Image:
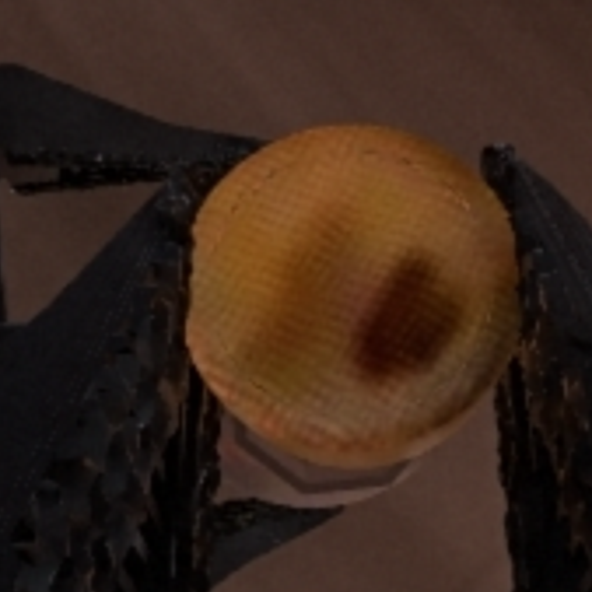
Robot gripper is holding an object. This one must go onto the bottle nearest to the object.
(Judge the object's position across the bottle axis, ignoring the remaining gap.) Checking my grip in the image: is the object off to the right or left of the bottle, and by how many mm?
Right, 1 mm
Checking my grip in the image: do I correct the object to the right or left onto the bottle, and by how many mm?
Left, 1 mm
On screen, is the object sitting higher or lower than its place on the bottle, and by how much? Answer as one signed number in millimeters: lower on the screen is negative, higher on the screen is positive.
+8 mm
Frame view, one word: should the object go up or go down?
down
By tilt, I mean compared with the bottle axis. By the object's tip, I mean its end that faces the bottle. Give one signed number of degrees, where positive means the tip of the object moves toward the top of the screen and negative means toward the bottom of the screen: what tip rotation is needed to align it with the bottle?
14
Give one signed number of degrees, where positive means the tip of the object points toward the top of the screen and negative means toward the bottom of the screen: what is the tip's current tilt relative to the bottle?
-14
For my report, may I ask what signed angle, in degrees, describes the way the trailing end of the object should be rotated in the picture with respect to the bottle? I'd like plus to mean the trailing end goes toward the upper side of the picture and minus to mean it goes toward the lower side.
-14°
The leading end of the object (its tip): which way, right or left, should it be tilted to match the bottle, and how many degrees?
Left, 6°
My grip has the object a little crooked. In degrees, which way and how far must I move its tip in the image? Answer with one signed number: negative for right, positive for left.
6°
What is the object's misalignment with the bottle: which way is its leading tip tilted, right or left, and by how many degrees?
Right, 6 degrees
